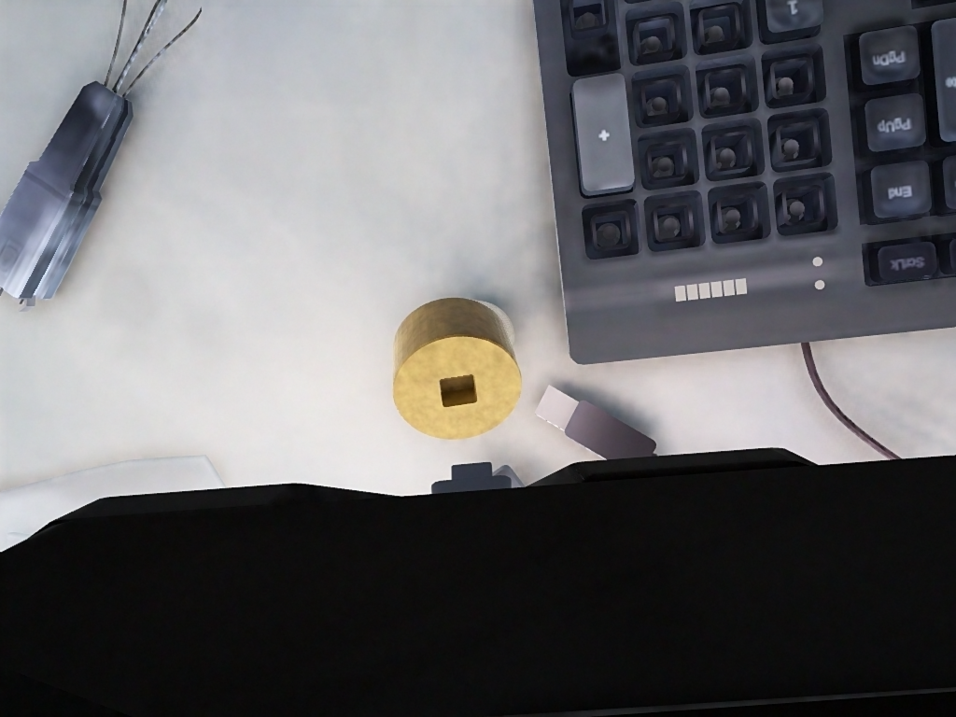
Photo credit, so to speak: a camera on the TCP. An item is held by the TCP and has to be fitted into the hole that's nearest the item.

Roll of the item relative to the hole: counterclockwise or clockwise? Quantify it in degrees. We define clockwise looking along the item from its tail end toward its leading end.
0 degrees

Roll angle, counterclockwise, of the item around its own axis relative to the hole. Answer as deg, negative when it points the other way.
0

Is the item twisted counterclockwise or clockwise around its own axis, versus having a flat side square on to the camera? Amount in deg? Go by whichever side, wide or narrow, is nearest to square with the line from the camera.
3 degrees counterclockwise

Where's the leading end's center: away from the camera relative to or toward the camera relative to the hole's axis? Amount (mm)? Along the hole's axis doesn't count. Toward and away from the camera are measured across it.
3.5 mm toward

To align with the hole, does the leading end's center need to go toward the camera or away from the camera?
away

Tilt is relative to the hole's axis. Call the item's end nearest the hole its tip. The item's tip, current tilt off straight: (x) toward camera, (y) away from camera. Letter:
x

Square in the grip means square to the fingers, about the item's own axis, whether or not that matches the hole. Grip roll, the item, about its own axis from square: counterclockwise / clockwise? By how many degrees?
1 degree counterclockwise
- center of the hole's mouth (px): (458,391)
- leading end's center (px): (472,475)
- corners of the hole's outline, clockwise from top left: (438,379), (474,374), (477,402), (442,407)
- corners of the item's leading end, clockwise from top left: (450,465), (491,461), (493,485), (454,488)
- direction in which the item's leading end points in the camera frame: [-0.05, -0.68, 0.73]
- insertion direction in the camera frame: [-0.12, -0.55, 0.83]

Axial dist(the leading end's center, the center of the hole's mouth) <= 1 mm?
no
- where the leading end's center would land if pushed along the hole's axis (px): (457,380)
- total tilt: 10 degrees
